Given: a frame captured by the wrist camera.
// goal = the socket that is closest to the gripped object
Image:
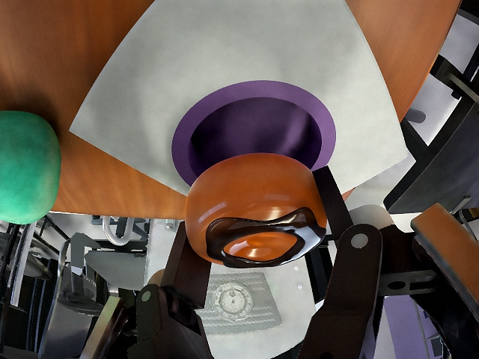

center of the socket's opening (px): [256, 155]
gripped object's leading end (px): [253, 197]
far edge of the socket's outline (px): [262, 195]
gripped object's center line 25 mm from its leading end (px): [260, 246]
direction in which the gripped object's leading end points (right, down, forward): [-0.08, -0.76, 0.65]
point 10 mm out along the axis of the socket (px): [259, 172]
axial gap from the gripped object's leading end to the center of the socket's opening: 13 mm
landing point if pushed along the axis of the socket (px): [249, 174]

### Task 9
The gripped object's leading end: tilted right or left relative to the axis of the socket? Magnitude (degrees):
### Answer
0°

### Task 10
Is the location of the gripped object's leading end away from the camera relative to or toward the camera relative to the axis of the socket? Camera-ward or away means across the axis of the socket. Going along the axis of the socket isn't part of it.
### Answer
away

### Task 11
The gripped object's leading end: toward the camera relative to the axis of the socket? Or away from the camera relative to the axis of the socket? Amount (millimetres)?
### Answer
away, 12 mm

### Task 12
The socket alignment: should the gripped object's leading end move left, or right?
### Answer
right

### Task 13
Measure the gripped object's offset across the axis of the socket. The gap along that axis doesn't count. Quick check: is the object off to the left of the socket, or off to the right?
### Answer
It's off to the left.
